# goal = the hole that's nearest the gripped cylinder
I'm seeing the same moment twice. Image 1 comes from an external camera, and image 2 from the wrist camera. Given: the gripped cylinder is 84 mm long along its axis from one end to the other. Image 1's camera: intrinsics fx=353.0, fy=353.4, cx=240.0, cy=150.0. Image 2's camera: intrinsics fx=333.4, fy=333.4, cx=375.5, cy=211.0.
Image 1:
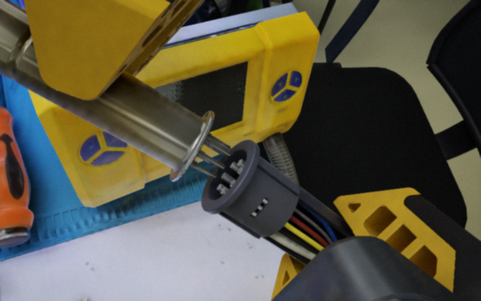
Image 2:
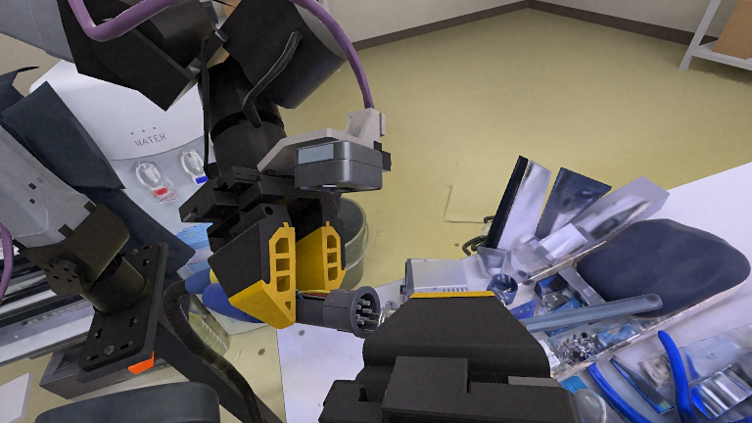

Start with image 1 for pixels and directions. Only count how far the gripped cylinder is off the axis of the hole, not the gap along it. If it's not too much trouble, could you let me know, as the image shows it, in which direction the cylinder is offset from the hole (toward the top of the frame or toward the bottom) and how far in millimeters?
Toward the top of the frame, 2.2 mm
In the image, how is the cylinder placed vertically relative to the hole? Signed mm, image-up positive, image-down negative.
+2.2 mm
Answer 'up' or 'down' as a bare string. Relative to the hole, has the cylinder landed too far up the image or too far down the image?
up
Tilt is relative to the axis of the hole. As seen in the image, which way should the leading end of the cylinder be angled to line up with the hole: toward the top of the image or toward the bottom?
bottom
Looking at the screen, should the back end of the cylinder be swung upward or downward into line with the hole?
upward
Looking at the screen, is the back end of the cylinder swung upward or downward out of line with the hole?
downward
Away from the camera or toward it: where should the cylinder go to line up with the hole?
Toward it
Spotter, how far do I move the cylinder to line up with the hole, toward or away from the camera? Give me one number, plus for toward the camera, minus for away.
+6.4 mm
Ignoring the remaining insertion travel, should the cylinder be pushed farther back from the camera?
No.
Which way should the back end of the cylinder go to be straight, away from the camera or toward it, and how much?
Toward the camera, 3.1 degrees.
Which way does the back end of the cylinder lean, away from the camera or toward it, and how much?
Away from the camera, 3.1 degrees.
